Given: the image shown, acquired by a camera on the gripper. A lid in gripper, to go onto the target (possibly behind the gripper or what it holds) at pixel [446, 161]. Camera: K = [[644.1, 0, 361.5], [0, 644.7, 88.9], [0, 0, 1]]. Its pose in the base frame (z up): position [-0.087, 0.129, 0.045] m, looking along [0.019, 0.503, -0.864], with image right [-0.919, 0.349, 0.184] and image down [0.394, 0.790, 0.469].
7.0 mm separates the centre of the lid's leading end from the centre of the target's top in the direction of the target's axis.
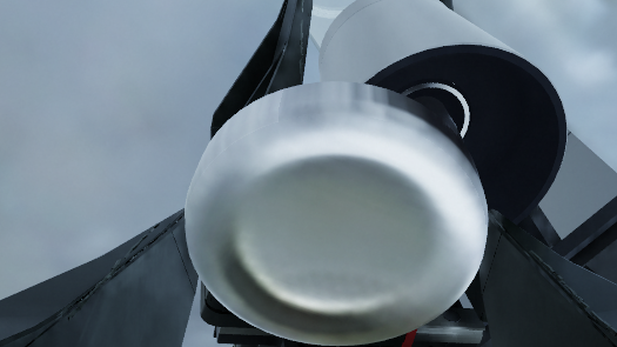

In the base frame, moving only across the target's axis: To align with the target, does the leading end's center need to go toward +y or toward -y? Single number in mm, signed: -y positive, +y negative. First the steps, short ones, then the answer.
Move to the right ≈ 27.5 mm, along [-1.00, 0.05, 0.00]
Move away from the viewer ≈ 4.4 mm, along [0.05, 1.00, 0.00]
y: 27.5 × 0.05 + 4.4 × 1.0 = 5.8 mm
Answer: -5.8

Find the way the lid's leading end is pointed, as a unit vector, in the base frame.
[-0.17, 0.06, -0.98]

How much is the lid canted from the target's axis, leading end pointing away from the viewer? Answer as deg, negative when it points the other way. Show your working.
Leading end at [337, 207]
10 mm back along its center line: [336, 237]
If it were straight, that would be at [345, 237]
The difference has a component of 2.0 px toward the viewer
At about 3.59 px/mm, that's 2.0 / 3.59 = 0.6 mm
Its back end leans asin(0.6 / 10) = 3° that way, so its leading end points away from the viewer
Answer: 3

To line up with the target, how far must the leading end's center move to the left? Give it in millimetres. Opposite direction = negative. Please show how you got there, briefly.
Leading end at [337, 207], target at [446, 161]
Gap along the axis ≈ 7.0 mm
Pushed straight on, it lands at [333, 189]
Its miss has a component of 115.7 px to the left
Scale that way ≈ 4.21 px/mm
Offset = 115.7 / 4.21 = 27.5 mm
Answer: -27.5
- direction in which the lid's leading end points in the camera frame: [0.00, -0.48, 0.88]
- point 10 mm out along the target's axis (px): [459, 186]
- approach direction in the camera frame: [-0.18, -0.47, 0.86]
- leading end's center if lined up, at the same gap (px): [455, 178]
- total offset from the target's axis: 27.8 mm
